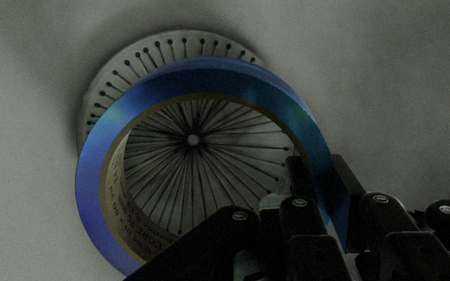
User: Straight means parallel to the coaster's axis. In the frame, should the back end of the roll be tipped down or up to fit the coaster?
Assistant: up
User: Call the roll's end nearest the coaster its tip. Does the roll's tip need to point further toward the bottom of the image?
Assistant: Yes
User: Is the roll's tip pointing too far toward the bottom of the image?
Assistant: No
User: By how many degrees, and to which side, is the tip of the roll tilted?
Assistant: 2° to the right
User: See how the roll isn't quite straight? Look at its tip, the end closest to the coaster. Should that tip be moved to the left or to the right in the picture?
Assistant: Left
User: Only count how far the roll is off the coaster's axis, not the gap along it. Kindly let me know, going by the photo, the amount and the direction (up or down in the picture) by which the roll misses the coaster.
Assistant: Down, 8 mm
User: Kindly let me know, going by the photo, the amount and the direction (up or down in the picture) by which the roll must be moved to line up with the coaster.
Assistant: Up, 8 mm
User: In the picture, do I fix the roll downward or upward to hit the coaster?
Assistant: Fix it upward in the picture.
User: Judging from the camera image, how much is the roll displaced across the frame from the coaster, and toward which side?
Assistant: 12 mm toward the right
